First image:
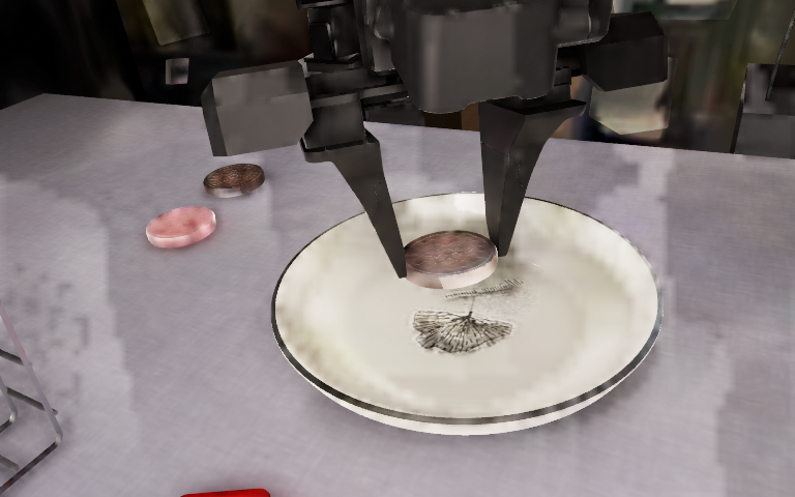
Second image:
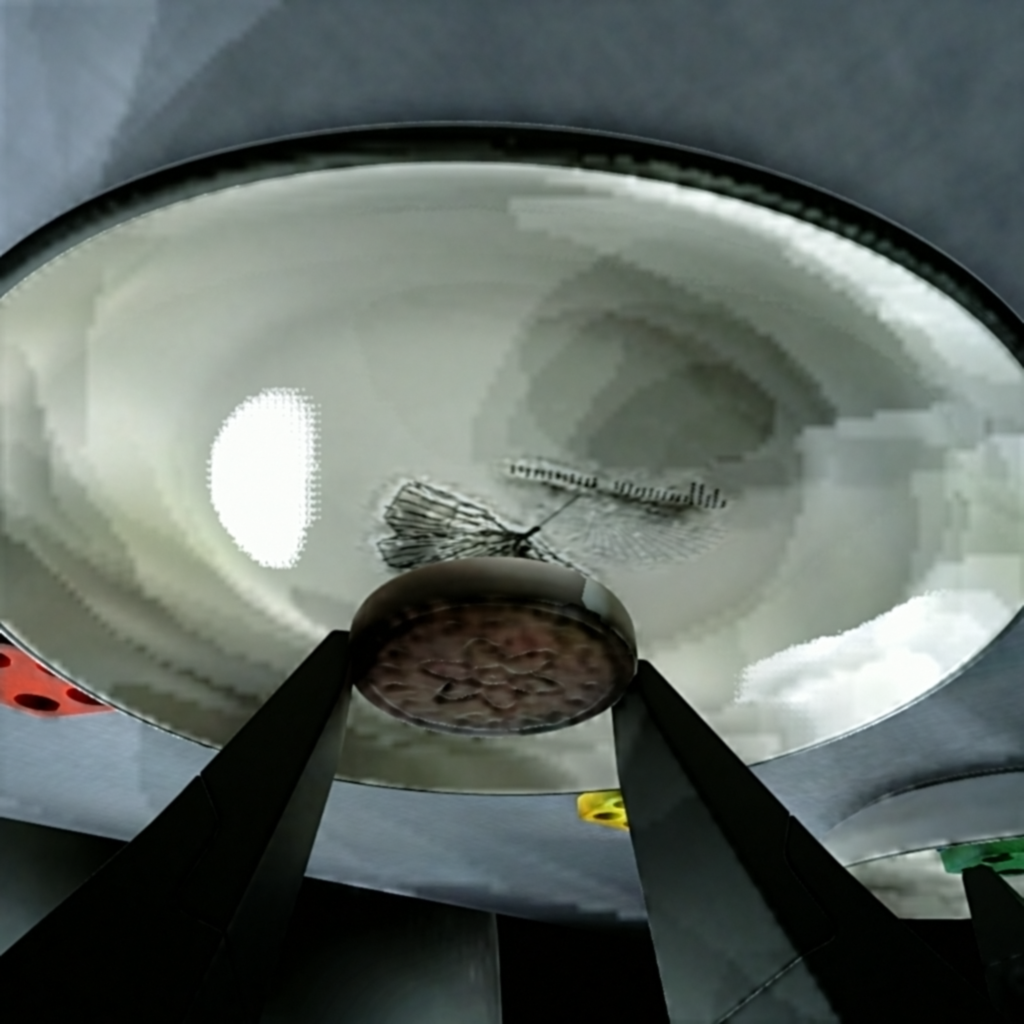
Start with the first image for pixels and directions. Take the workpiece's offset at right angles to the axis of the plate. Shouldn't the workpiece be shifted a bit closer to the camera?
Yes

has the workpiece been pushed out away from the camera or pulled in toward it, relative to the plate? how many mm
pushed out away from the camera, 8 mm

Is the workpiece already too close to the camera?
No

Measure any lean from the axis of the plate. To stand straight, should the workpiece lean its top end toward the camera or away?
toward

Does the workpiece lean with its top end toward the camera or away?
away

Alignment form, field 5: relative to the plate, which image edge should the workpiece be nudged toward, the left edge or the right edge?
Right edge
